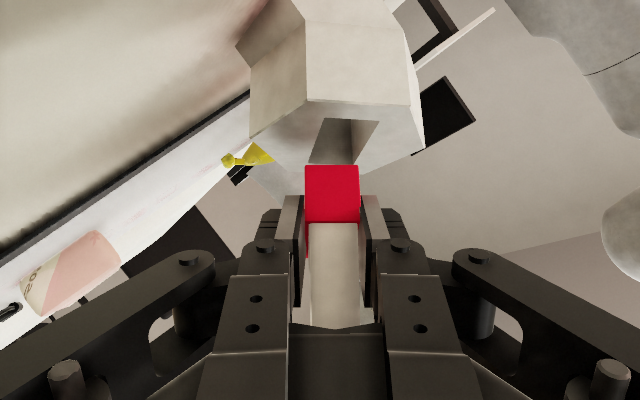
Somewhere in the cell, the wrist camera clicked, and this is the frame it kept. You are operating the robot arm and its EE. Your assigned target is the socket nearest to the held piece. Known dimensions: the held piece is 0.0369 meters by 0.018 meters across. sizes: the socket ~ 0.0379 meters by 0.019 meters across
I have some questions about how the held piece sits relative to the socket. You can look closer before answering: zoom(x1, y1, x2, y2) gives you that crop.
zoom(140, 40, 450, 350)
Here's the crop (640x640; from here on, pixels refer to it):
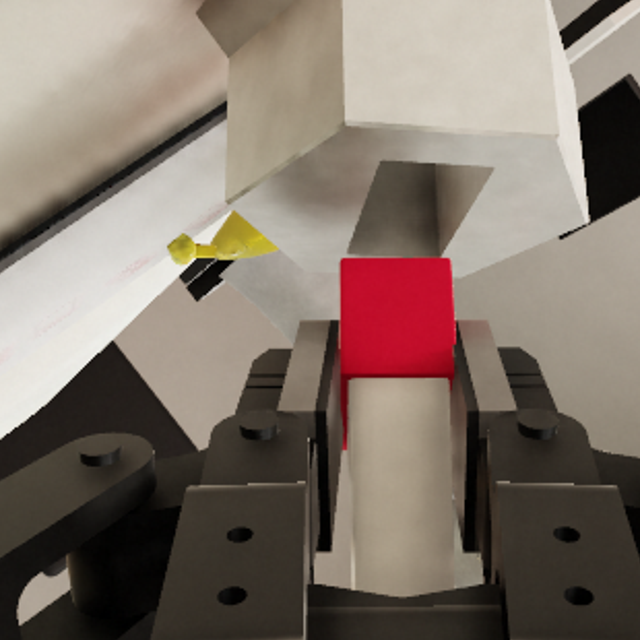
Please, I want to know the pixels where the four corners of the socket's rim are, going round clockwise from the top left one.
(380, 159), (495, 167), (439, 258), (345, 254)
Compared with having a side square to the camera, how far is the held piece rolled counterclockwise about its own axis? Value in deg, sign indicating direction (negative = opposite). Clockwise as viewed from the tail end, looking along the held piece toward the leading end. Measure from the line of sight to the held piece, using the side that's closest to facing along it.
-3
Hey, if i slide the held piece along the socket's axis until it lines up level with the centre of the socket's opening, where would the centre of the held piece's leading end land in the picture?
(387, 225)
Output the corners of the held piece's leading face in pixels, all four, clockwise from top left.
(339, 256), (451, 255), (431, 349), (339, 350)
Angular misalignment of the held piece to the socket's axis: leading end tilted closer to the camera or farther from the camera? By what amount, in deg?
7° farther
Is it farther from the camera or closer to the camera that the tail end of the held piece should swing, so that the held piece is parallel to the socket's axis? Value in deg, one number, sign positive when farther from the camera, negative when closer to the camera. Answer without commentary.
7
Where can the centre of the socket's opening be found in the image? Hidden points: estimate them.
(413, 214)
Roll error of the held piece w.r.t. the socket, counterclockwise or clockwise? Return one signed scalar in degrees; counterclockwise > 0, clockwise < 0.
8
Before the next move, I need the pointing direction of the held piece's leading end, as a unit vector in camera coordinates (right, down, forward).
[-0.02, -0.90, 0.43]
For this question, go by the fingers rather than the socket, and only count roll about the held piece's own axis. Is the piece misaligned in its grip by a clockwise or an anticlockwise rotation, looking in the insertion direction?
Clockwise
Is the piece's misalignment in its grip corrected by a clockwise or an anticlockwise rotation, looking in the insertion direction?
Anticlockwise
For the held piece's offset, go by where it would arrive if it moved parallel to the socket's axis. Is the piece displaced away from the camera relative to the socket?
Yes
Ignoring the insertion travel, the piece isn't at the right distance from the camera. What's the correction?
Bring it closer to the camera.
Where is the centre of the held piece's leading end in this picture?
(390, 307)
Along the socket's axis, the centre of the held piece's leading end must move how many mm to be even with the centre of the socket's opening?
16 mm
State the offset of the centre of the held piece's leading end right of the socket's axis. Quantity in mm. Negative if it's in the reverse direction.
-5
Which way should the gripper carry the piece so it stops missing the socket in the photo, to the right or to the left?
It should carry it to the right.
